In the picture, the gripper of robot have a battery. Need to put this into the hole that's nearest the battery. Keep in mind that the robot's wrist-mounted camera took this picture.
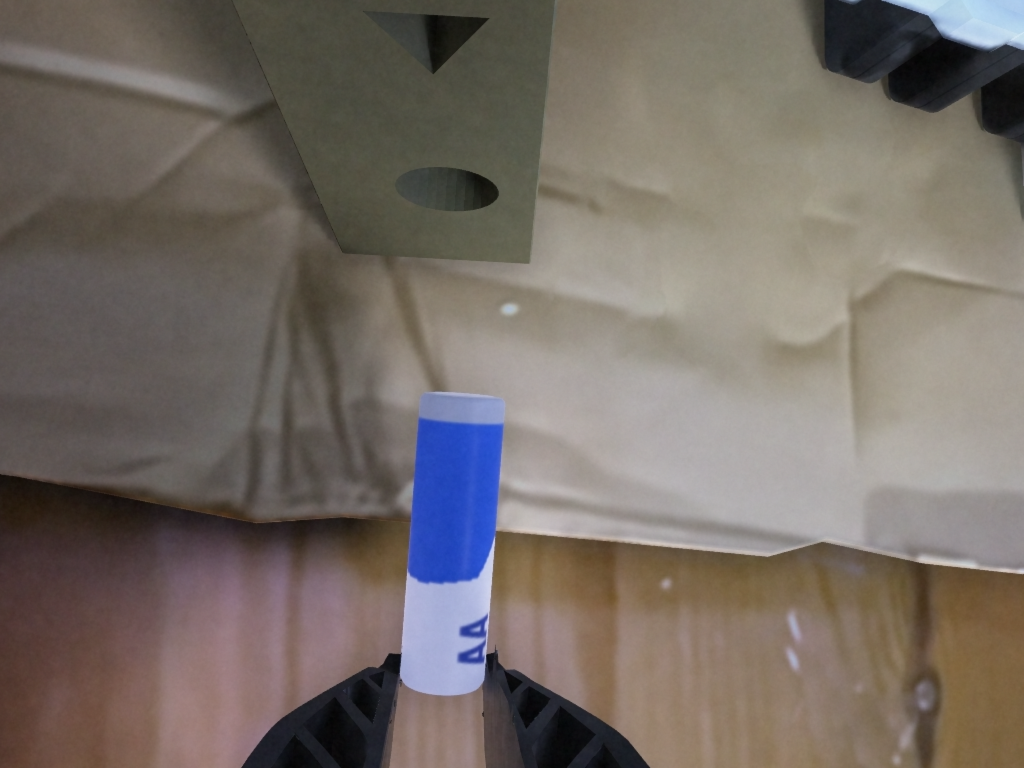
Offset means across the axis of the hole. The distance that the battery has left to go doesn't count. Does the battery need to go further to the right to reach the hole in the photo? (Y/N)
N
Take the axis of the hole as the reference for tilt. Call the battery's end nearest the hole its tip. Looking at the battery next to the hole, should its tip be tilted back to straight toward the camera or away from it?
Its tip should be tilted back away from the camera.
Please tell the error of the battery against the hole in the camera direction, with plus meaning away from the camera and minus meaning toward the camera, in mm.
+3.9 mm
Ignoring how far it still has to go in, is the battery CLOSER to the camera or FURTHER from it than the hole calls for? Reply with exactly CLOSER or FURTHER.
FURTHER
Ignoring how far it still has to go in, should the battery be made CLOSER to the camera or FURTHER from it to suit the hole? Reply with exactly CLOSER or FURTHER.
CLOSER
